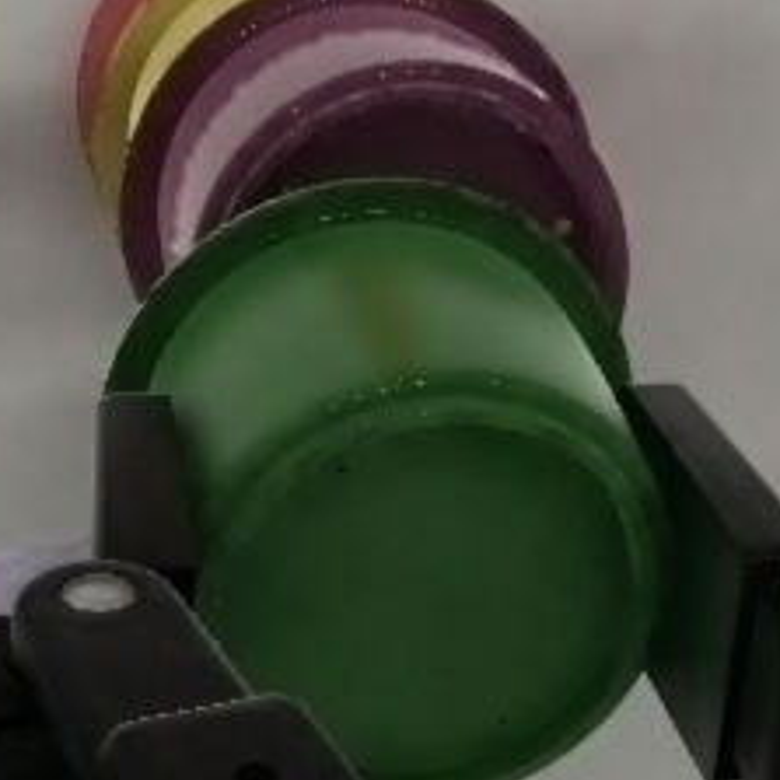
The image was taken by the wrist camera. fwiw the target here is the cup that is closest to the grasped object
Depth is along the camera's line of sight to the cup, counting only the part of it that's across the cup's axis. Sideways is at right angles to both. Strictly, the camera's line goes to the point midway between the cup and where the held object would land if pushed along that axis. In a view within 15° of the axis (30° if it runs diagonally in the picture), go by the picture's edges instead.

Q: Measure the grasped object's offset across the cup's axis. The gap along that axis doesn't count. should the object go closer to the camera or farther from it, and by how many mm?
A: closer to the camera, 9 mm

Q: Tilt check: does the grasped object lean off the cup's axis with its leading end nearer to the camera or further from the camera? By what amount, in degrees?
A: 5° nearer

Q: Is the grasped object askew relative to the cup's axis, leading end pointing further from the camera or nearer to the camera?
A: Nearer

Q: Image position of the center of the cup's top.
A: (417, 293)

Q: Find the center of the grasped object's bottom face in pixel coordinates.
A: (367, 432)

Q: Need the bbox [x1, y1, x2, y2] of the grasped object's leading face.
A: [97, 174, 628, 660]

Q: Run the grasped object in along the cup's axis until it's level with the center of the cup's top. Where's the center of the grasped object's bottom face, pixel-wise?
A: (359, 413)
